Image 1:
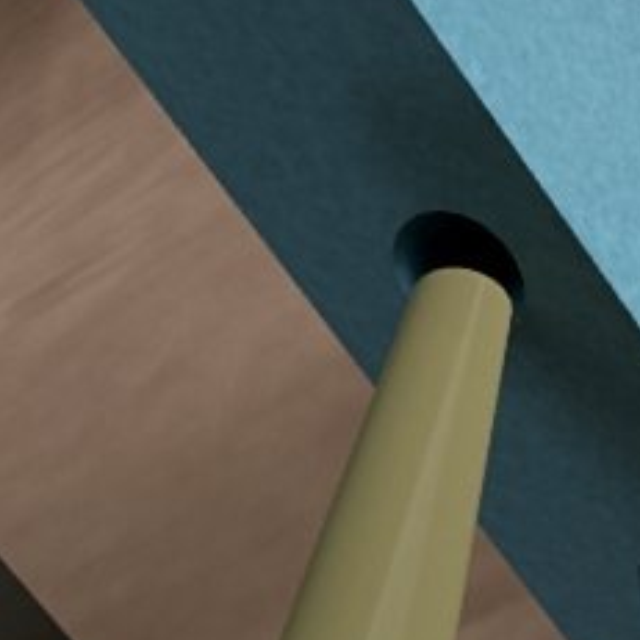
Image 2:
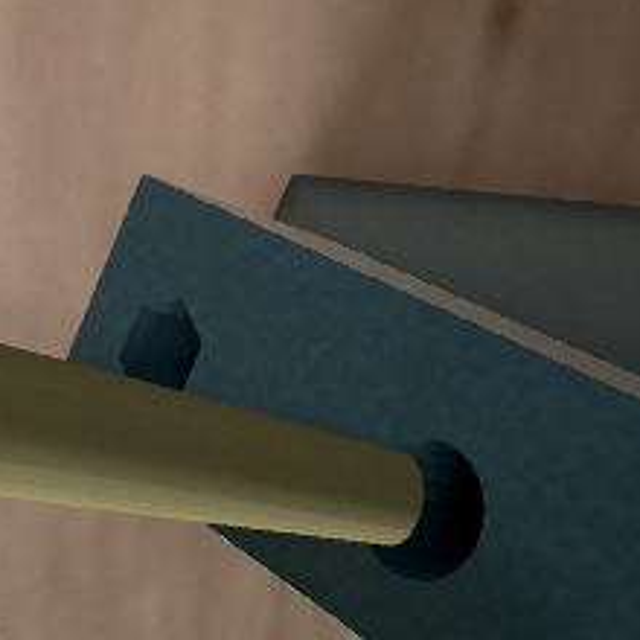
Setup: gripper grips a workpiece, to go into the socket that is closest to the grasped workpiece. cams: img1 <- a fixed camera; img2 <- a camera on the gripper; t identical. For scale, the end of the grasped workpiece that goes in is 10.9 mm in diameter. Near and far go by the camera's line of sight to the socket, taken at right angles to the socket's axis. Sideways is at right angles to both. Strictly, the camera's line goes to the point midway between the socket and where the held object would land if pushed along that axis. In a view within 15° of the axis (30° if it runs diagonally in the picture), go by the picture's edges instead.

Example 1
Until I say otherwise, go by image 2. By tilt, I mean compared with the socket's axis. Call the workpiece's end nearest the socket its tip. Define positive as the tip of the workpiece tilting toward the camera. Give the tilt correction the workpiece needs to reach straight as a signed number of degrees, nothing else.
-19.3
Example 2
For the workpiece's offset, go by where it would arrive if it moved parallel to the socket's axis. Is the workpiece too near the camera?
No
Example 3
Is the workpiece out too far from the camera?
Yes
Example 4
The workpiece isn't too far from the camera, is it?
Yes, it is.
